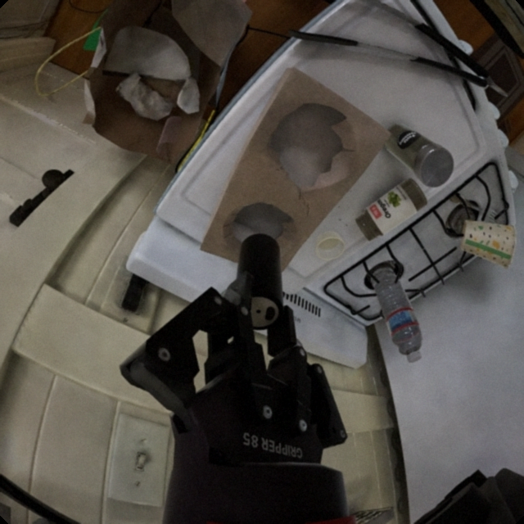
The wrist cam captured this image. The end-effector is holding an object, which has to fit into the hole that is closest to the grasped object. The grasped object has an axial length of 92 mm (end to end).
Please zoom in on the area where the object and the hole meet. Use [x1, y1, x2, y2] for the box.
[160, 190, 360, 390]
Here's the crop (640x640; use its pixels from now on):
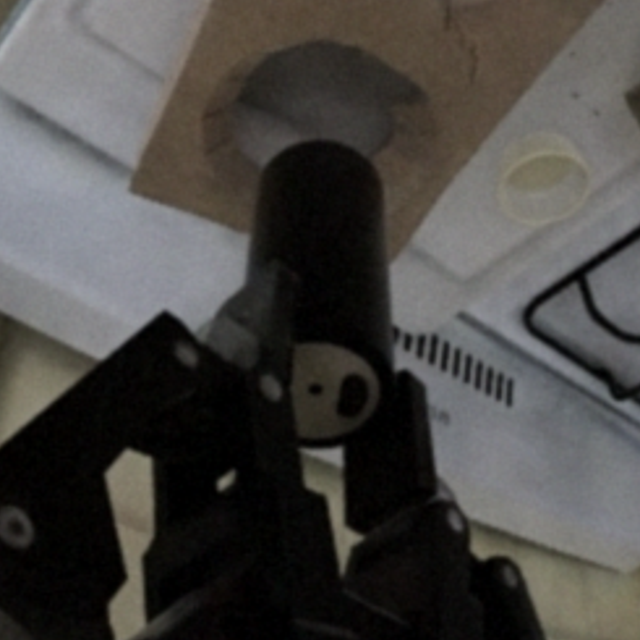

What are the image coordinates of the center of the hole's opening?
(320,141)

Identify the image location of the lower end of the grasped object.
(320,196)

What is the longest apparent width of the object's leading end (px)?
127 px

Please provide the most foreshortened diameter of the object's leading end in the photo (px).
112 px

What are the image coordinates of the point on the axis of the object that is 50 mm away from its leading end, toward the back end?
(316,287)

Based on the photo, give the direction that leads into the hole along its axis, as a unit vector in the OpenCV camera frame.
[-0.01, -0.70, 0.71]

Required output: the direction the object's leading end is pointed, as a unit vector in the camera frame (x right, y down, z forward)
[0.01, -0.52, 0.86]

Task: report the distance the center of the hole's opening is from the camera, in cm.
27.5 cm

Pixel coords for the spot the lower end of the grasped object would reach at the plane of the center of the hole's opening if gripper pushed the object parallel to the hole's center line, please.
(320,144)

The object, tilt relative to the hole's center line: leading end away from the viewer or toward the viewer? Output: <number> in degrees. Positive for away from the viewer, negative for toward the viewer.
13

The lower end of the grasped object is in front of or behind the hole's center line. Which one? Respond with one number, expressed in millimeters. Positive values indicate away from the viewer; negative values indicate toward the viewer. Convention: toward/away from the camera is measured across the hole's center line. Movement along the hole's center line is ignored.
1.1

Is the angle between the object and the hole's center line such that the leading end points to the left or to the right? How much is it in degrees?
right, 1°
